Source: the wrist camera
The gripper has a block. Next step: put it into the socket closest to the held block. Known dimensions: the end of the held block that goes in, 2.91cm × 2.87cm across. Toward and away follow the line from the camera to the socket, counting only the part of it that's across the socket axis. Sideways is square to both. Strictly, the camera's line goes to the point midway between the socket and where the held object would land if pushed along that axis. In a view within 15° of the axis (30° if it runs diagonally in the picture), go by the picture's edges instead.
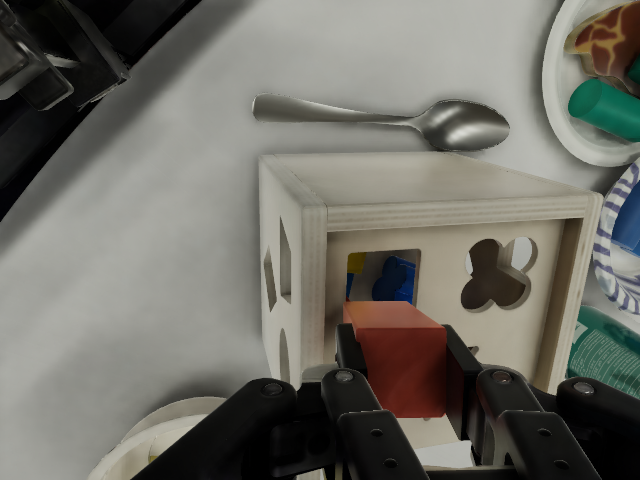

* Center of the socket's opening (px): (382, 286)
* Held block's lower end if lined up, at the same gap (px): (390, 295)

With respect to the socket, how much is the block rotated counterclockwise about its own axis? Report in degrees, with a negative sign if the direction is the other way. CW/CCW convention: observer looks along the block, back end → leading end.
0
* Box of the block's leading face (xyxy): [342, 300, 408, 366]

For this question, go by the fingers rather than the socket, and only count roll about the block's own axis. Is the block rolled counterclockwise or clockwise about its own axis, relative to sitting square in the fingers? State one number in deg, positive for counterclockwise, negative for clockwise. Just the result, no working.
1
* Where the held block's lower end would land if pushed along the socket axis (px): (368, 323)

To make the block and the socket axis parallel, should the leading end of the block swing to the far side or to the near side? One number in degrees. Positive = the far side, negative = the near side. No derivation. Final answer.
-22

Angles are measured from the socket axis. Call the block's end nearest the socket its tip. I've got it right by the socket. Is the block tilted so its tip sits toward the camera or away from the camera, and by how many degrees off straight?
Tip away from the camera, 22°
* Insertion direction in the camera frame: [-0.24, -0.31, 0.92]
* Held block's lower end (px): (375, 333)
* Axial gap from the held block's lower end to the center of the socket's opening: 9.4 mm

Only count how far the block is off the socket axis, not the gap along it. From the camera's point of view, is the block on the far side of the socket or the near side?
The far side

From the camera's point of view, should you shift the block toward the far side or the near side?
The near side
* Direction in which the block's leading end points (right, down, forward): [-0.02, -0.01, 1.00]
